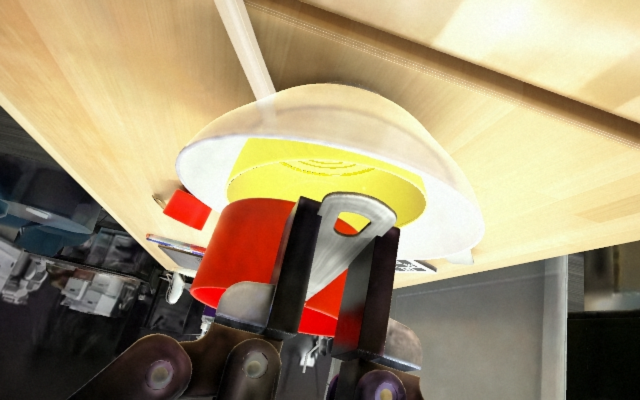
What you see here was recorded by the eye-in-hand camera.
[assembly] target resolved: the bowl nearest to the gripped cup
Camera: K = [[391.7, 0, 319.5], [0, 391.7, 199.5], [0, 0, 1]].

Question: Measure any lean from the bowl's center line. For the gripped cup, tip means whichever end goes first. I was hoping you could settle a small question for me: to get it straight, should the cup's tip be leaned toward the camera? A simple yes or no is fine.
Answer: Yes
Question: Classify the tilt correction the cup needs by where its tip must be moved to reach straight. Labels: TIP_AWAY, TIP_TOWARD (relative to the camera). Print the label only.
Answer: TIP_TOWARD
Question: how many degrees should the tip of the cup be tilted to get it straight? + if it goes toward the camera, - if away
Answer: +6°
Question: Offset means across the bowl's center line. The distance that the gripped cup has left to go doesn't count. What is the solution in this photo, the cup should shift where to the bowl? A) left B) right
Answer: B
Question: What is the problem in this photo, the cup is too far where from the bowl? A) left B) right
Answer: A
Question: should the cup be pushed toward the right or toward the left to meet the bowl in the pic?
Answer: toward the right
